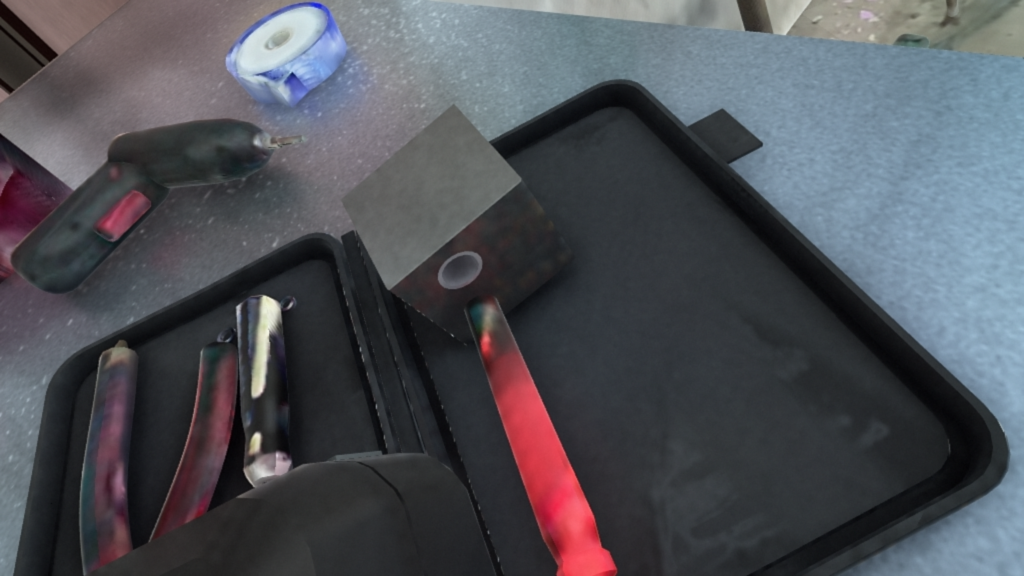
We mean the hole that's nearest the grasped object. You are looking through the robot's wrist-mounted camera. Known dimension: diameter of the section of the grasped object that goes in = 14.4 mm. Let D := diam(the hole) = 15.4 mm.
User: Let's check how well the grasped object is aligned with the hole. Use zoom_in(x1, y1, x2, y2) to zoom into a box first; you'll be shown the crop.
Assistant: zoom_in(410, 240, 620, 450)
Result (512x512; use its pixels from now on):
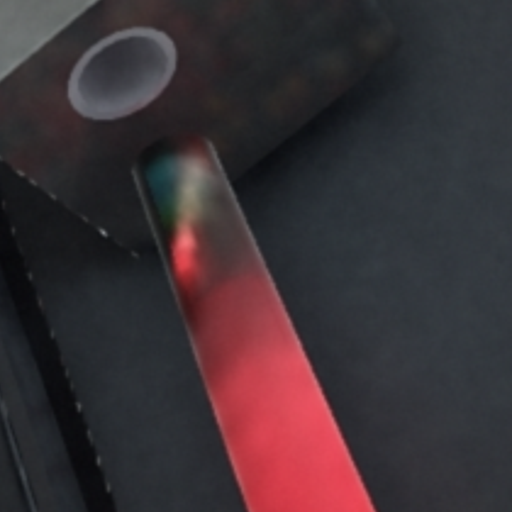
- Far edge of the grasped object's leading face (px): (187, 182)
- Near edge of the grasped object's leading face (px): (158, 139)
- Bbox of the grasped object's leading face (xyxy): [132, 132, 212, 189]
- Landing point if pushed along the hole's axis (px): (136, 105)
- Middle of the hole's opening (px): (123, 74)
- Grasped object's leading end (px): (173, 161)
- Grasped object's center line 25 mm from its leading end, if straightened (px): (249, 278)
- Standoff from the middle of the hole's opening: 13.5 mm
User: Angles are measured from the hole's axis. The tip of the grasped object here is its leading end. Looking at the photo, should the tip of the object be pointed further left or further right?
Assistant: It should be pointed further left.
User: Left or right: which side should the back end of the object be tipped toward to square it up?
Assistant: Right
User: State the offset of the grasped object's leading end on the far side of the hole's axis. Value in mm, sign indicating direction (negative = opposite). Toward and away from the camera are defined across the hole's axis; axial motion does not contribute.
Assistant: 8.0
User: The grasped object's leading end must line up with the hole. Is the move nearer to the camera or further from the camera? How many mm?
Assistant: 8.0 mm nearer
